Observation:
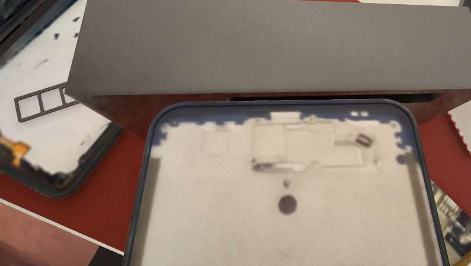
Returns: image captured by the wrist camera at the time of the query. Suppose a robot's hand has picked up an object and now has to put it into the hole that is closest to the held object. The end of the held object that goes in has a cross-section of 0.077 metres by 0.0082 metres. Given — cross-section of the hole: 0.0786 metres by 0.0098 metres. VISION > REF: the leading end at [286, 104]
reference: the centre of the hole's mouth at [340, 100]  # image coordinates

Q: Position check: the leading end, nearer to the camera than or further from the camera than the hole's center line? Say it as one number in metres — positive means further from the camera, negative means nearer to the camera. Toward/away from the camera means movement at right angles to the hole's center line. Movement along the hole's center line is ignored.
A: -0.015
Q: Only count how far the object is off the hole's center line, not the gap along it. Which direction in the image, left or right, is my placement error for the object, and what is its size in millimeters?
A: Left, 18 mm
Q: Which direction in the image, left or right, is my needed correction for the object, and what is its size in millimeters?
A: Right, 18 mm
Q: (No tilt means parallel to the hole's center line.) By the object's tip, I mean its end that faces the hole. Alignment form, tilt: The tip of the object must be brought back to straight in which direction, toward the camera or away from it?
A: The tip must be brought back 4° toward the camera.
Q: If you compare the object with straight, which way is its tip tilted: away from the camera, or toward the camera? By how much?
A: Away from the camera, 4 degrees
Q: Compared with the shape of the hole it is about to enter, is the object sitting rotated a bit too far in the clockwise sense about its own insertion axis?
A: No
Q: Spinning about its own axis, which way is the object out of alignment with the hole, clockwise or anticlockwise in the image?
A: It's out anticlockwise.
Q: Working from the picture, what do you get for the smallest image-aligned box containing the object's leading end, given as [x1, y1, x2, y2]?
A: [169, 97, 395, 111]
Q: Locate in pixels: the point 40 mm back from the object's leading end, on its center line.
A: [290, 252]
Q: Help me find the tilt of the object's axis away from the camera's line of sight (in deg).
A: 67°
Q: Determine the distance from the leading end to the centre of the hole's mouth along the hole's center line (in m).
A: 0.005 m
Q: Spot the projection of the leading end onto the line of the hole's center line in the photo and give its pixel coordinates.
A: [342, 112]
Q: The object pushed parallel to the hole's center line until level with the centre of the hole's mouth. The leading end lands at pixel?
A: [285, 90]
